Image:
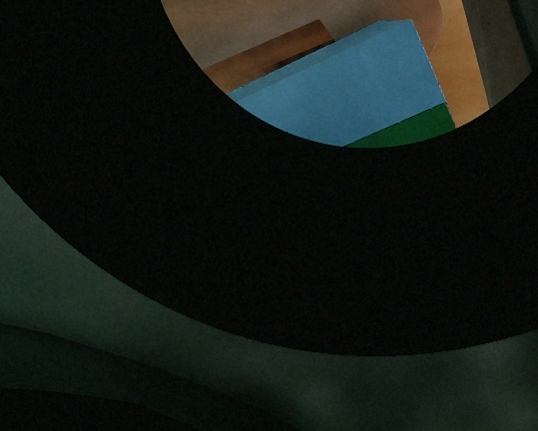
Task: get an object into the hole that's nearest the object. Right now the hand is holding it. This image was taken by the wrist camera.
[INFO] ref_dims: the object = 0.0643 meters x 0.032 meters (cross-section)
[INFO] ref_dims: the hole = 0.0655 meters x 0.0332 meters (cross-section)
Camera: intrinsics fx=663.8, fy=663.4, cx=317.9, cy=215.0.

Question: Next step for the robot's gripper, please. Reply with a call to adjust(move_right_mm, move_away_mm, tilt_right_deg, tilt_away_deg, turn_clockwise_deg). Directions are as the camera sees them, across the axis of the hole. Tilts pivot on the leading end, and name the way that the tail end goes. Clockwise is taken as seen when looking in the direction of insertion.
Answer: adjust(-16.6, 4.8, 0, 10, 0)
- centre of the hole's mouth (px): [210, 103]
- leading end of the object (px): [286, 103]
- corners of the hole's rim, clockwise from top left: [46, 136], [319, 18], [358, 74], [131, 166]
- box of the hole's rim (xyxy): [46, 18, 358, 166]
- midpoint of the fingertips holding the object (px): [352, 303]
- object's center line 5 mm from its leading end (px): [291, 122]
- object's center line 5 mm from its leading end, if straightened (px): [292, 123]
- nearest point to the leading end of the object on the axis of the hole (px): [217, 130]
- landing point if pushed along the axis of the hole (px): [278, 76]
